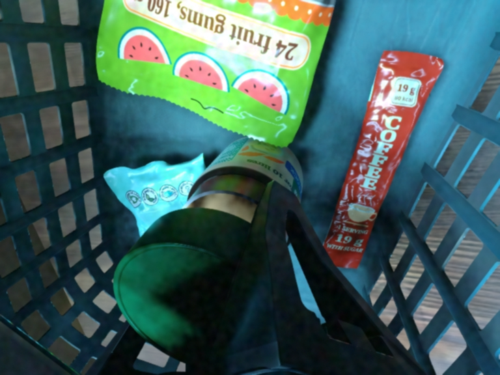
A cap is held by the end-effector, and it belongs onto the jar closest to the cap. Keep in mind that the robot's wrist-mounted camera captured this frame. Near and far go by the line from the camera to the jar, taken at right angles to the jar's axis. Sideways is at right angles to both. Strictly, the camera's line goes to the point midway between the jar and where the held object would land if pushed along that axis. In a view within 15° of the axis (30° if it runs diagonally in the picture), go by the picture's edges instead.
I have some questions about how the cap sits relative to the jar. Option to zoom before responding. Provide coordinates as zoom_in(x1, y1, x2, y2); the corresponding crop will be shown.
zoom_in(80, 85, 370, 375)
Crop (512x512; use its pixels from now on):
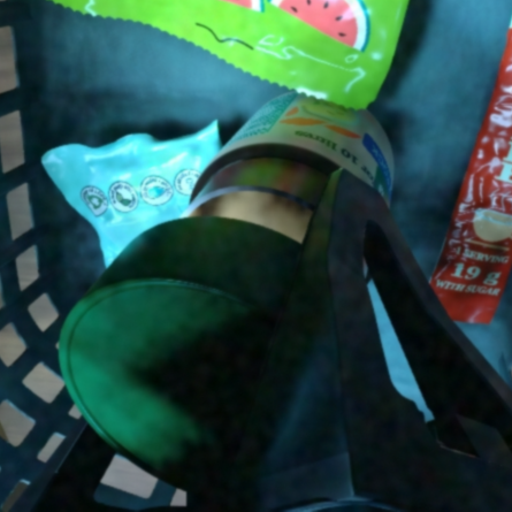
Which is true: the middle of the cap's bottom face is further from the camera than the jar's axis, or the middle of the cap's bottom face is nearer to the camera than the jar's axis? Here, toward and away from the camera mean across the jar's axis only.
nearer
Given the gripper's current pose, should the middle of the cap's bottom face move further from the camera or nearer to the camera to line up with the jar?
further
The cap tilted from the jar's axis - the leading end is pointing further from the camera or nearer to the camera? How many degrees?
nearer, 1 deg
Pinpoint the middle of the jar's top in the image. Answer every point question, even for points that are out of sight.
[263, 274]
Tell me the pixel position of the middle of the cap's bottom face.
[237, 336]
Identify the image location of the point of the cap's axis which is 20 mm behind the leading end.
[203, 406]
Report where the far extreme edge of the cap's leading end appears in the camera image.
[200, 412]
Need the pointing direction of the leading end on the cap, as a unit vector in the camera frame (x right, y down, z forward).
[0.24, -0.46, 0.86]
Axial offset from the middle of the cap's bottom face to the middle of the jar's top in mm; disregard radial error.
30.1 mm
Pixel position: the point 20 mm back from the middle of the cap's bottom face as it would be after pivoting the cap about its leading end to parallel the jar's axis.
[204, 405]
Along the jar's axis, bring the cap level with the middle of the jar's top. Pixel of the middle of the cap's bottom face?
[271, 262]
